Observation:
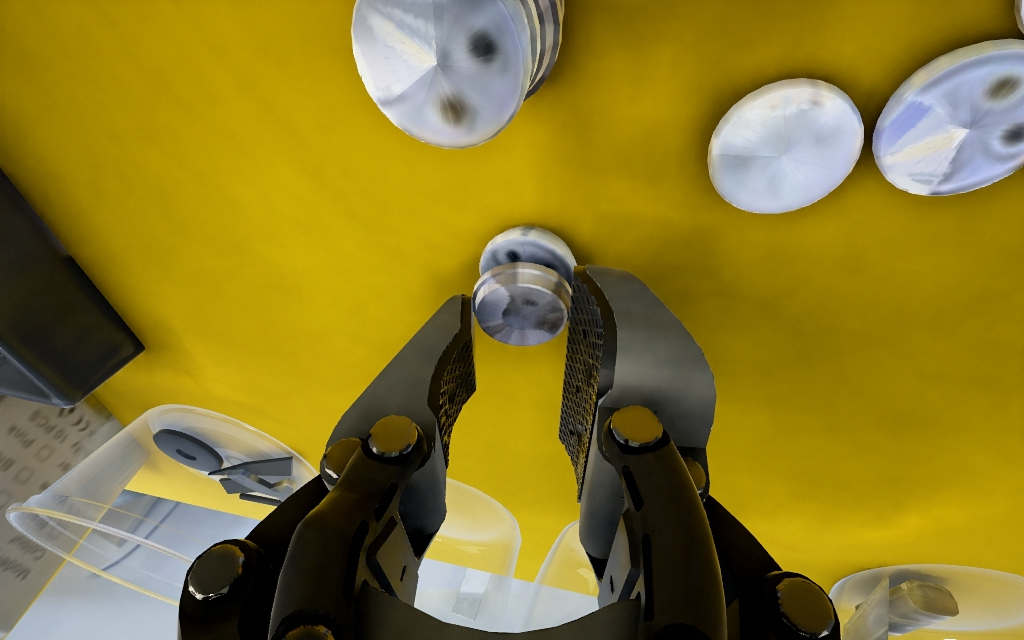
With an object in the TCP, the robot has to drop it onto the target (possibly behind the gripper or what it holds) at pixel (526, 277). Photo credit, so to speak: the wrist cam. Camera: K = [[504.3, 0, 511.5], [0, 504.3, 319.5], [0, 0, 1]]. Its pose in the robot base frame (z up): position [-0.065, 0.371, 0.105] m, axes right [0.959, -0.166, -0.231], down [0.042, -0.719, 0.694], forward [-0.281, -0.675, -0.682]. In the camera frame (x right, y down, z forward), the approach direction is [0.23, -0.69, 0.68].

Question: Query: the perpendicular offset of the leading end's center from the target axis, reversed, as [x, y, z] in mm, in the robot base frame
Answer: [0.9, 3.8, 0.0]
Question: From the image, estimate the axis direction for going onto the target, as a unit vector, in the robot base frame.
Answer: [0.00, 0.00, -1.00]
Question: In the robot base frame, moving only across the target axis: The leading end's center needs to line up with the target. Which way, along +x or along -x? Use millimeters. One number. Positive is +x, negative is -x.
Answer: 0.9
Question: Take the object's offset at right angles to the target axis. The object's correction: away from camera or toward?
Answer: Toward the camera.
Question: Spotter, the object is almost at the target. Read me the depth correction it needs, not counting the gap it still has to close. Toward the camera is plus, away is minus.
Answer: +3.9 mm
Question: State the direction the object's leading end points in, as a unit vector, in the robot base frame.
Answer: [-0.17, 0.06, -0.98]
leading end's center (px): (522,298)
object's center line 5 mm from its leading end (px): (521,312)
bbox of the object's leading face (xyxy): [472, 260, 572, 331]
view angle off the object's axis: 45°
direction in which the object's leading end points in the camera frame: [0.05, -0.74, 0.68]
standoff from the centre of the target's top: 3.8 mm
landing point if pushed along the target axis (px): (525,289)
